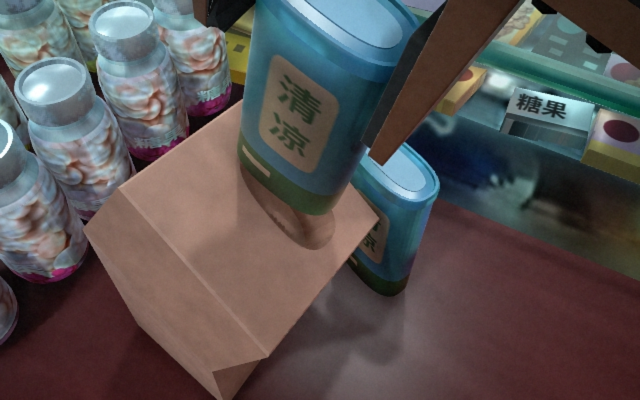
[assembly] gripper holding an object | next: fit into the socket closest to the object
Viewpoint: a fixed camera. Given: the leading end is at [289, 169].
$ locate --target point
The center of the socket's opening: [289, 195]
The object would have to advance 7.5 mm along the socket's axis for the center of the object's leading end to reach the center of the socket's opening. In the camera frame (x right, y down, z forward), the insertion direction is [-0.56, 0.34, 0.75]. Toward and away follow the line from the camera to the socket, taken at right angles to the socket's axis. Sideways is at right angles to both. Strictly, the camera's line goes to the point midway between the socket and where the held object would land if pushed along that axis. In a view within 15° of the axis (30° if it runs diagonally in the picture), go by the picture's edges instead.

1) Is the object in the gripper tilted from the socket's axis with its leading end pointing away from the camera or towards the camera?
away
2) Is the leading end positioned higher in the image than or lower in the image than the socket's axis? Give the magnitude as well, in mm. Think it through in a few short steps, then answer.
Leading end at [289, 169], socket at [289, 195]
Gap along the axis ≈ 7.5 mm
Pushed straight in, it lands at [277, 177]
Its miss has a component of 20.8 px up in the image
Scale that way ≈ 2.94 px/mm
Offset = 20.8 / 2.94 = 7.1 mm
Final answer: 7.1 mm higher
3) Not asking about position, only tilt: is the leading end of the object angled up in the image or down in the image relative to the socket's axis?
down
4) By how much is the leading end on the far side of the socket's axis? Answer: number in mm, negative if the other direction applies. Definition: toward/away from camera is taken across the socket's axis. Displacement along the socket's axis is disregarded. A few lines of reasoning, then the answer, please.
Leading end at [289, 169], socket at [289, 195]
Gap along the axis ≈ 7.5 mm
Pushed straight in, it lands at [277, 177]
Its miss has a component of 0.0 px towards the camera
Scale that way ≈ 2.29 px/mm
Offset = 0.0 / 2.29 = 0.0 mm
Final answer: 0.0
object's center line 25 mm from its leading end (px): [301, 129]
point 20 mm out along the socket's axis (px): [322, 173]
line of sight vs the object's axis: 29°
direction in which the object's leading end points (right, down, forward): [-0.19, 0.42, 0.89]
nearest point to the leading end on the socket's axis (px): [301, 187]
